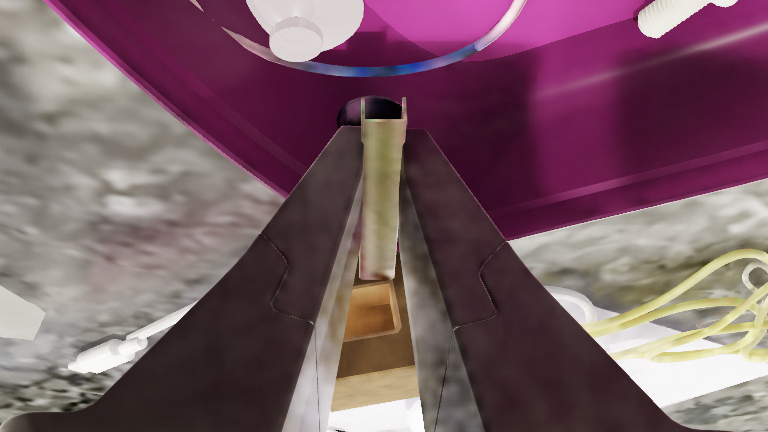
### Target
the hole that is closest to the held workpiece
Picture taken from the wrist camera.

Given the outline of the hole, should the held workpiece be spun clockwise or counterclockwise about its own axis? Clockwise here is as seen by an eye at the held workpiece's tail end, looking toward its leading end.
Counterclockwise
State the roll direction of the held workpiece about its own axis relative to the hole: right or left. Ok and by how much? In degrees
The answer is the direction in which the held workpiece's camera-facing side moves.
9 degrees left
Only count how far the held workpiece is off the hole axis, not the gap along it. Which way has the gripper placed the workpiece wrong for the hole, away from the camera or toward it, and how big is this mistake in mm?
Away from the camera, 5.6 mm.
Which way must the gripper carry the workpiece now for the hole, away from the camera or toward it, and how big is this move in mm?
Toward the camera, 5.6 mm.
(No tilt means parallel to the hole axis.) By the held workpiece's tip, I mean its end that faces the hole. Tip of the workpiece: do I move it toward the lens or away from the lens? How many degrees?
Away from the lens, 4°
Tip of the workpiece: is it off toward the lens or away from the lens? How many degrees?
Toward the lens, 4°
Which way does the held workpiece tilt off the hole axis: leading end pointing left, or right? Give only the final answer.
Left
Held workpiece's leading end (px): (376, 268)
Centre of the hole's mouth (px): (363, 311)
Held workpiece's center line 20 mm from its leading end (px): (379, 212)
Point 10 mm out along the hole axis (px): (361, 290)
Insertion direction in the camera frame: [0.03, 0.49, 0.87]
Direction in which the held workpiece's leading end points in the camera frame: [-0.03, 0.56, 0.83]
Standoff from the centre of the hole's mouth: 7.6 mm
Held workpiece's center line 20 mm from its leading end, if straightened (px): (372, 220)
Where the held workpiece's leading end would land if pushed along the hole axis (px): (377, 284)
